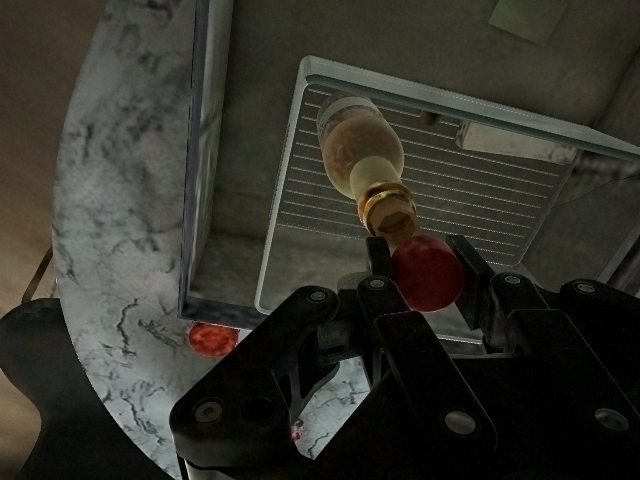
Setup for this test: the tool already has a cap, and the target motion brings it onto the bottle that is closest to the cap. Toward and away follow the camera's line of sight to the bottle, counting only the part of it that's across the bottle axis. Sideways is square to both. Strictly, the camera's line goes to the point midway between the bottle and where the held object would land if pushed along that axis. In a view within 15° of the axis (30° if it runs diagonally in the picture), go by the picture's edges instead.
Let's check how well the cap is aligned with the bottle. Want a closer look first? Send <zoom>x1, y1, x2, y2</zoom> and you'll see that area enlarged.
<zoom>340, 160, 490, 310</zoom>
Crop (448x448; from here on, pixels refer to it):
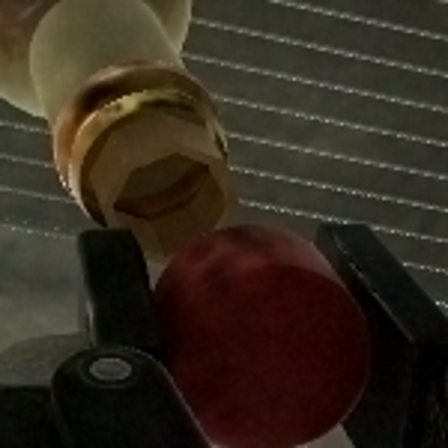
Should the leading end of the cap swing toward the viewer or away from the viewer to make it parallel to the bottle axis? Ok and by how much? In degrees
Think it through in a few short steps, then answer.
Leading end at [243, 315]
10 mm back along its center line: [263, 351]
If it were straight, that would be at [267, 362]
The difference has a component of 11.3 px toward the viewer
At about 6.58 px/mm, that's 11.3 / 6.58 = 1.7 mm
Its tail end leans asin(1.7 / 10) = 10° that way, so its leading end points away from the viewer
So: Toward, 10°
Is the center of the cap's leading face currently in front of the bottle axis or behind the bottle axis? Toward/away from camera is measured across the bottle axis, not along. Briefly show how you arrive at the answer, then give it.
Leading end at [243, 315], bottle at [169, 206]
Gap along the axis ≈ 24.1 mm
Pushed straight on, it lands at [196, 220]
Its miss has a component of 24.1 px away from the viewer
Scale that way ≈ 5.93 px/mm
Offset = 24.1 / 5.93 = 4.1 mm
So: Behind
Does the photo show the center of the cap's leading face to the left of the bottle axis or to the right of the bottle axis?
Right
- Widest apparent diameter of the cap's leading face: 197 px
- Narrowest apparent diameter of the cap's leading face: 174 px
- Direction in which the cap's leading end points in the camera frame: [0.00, -0.36, 0.93]
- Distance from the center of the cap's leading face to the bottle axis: 4.7 mm
